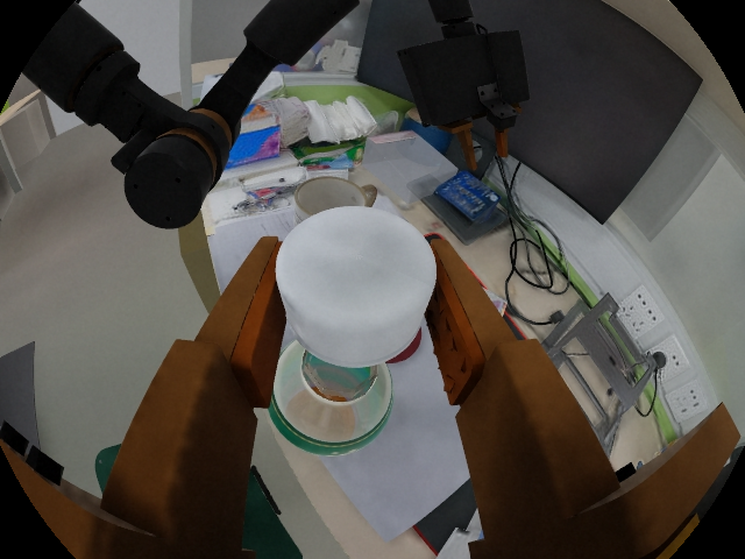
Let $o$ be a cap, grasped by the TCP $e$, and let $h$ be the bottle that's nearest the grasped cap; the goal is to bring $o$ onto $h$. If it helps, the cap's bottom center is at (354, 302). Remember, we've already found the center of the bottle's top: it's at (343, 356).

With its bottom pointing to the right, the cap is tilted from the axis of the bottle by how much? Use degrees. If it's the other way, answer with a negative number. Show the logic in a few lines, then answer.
Bottom at (354, 302)
10 mm back along its center line: (355, 275)
If it were straight, that would be at (363, 275)
The difference has a component of 7.6 px to the left
At about 5.21 px/mm, that's 7.6 / 5.21 = 1.5 mm
Its top leans asin(1.5 / 10) = 9° that way, so its bottom points to the right
Answer: 9
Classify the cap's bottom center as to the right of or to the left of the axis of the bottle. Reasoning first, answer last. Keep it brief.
Bottom at (354, 302), bottle at (343, 356)
Gap along the axis ≈ 31.6 mm
Pushed straight on, it lands at (337, 354)
Its miss has a component of 5.6 px to the left
Scale that way ≈ 3.16 px/mm
Offset = 5.6 / 3.16 = 1.8 mm
Answer: left
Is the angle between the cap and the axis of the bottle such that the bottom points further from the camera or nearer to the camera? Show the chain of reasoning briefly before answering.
Bottom at (354, 302)
10 mm back along its center line: (355, 275)
If it were straight, that would be at (363, 275)
The difference has a component of 1.7 px nearer to the camera
At about 4.08 px/mm, that's 1.7 / 4.08 = 0.4 mm
Its top leans asin(0.4 / 10) = 2° that way, so its bottom points further from the camera
Answer: further
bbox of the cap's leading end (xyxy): [286, 251, 422, 368]
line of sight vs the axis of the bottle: 22°
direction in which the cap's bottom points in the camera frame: [-0.07, 0.59, 0.80]
